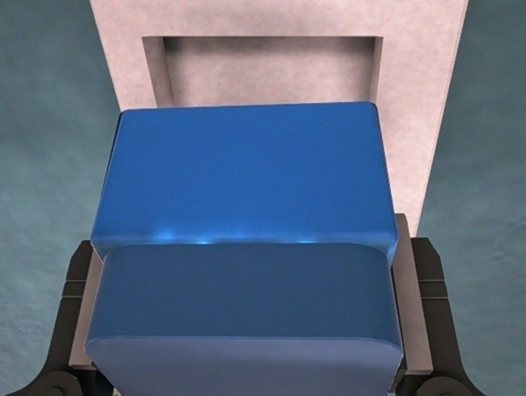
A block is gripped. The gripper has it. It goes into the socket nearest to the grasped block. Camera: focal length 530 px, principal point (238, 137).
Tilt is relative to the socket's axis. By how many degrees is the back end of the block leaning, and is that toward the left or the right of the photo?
6°, toward the right.
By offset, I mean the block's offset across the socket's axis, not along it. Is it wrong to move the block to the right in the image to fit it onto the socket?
No
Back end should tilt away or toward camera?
toward
